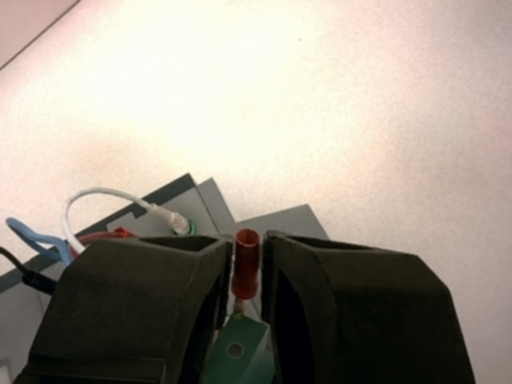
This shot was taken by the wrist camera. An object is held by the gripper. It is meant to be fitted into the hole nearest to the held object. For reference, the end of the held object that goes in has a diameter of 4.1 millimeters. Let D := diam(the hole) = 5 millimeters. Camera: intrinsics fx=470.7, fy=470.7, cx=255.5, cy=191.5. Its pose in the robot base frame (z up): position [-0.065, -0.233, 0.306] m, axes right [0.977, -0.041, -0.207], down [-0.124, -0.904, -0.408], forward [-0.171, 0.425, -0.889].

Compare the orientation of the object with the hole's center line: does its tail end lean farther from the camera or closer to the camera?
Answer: Closer
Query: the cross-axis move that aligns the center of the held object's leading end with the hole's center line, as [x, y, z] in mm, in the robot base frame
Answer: [-0.2, -9.2, 3.6]
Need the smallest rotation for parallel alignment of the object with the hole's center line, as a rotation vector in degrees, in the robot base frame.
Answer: [-3, 0, 1]
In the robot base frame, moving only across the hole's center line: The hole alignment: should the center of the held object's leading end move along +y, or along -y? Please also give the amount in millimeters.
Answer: 9.2 mm -y
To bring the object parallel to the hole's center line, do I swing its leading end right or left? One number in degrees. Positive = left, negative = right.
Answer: -0.4
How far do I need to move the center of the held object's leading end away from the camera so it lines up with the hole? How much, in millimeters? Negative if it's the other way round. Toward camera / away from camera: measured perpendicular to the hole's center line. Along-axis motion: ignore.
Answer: -9.9
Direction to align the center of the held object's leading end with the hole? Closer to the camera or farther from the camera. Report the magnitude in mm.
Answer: 9.9 mm closer
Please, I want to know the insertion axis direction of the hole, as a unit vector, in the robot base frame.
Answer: [-0.27, -0.35, -0.90]
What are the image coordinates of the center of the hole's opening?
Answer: (235,350)
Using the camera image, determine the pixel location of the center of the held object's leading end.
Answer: (238,317)
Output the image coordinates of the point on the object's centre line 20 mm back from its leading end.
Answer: (240,286)
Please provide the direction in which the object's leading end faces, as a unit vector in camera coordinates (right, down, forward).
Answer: [-0.07, 0.68, 0.73]
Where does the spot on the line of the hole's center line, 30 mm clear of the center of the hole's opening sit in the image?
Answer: (238,300)
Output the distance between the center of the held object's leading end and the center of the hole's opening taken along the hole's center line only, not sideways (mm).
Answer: 4.5
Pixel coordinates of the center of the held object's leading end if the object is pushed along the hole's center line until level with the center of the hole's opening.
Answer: (237,323)
